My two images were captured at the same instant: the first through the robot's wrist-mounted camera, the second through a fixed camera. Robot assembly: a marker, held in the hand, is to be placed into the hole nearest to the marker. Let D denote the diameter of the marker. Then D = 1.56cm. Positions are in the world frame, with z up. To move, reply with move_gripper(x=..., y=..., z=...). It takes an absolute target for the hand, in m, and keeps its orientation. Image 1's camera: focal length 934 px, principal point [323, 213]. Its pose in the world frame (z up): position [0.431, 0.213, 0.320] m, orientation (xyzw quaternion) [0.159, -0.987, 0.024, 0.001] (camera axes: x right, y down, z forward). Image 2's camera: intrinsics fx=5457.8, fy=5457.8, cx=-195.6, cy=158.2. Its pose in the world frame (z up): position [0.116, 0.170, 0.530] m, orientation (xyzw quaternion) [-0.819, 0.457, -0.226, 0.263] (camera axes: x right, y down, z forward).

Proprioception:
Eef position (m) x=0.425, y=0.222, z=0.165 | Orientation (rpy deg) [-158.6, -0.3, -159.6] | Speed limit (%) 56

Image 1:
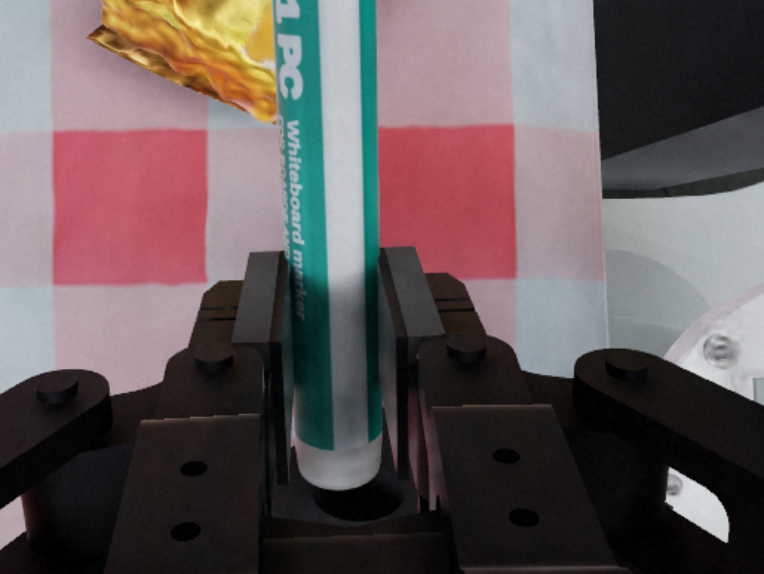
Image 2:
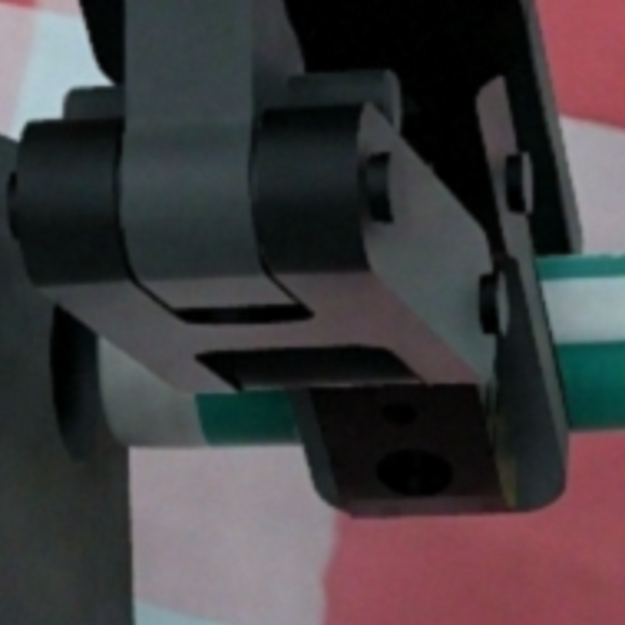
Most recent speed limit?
56%
